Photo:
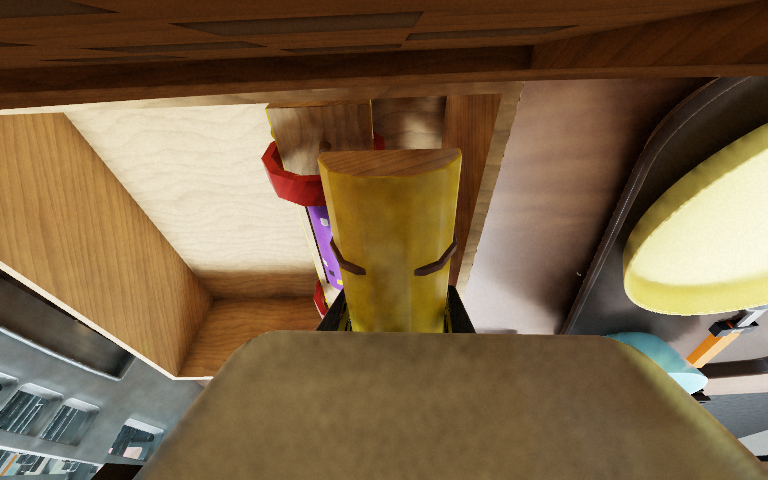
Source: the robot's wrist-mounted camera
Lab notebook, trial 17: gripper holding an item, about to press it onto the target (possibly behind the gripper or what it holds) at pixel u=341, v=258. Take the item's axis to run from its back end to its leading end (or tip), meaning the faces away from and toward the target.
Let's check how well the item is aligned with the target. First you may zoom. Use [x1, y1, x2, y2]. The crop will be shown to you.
[220, 70, 590, 440]
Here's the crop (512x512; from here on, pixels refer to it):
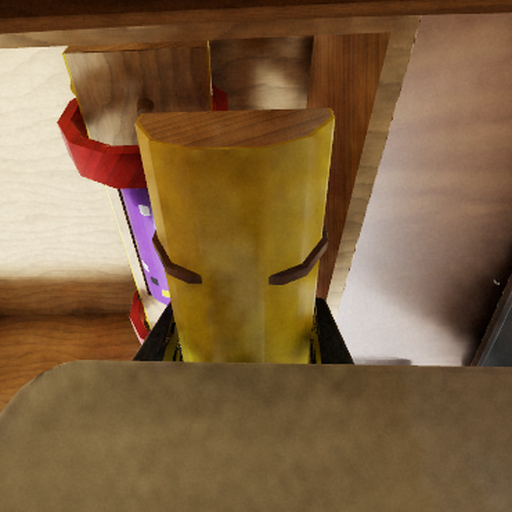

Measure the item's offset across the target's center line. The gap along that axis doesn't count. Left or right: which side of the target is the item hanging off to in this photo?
right

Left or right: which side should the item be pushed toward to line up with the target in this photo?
left

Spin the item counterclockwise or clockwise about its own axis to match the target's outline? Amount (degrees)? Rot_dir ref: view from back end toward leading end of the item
clockwise, 1.4 degrees

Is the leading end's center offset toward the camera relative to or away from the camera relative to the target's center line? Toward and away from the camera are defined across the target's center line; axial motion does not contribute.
toward

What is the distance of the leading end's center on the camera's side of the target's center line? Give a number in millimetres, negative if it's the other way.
2.2

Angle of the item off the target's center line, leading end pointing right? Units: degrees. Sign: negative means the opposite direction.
5.7

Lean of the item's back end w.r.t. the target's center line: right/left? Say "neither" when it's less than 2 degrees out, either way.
left

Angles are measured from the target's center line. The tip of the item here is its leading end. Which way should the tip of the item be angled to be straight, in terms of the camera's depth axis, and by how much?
Toward the camera, 7.3°

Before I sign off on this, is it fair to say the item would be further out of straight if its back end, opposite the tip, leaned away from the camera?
No

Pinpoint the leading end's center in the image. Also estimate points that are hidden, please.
(244, 332)

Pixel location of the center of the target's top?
(168, 261)

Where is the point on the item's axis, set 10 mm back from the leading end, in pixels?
(243, 357)

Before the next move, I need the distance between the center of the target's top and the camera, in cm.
15.5 cm

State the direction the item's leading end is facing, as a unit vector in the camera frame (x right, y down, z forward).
[0.08, -0.60, 0.80]

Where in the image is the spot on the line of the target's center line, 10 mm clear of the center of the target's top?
(165, 281)

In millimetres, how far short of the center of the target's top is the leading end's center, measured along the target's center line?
32.3 mm

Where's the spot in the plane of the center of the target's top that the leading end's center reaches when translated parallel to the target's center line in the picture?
(240, 260)

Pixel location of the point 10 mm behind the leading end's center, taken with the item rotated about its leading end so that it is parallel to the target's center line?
(245, 360)
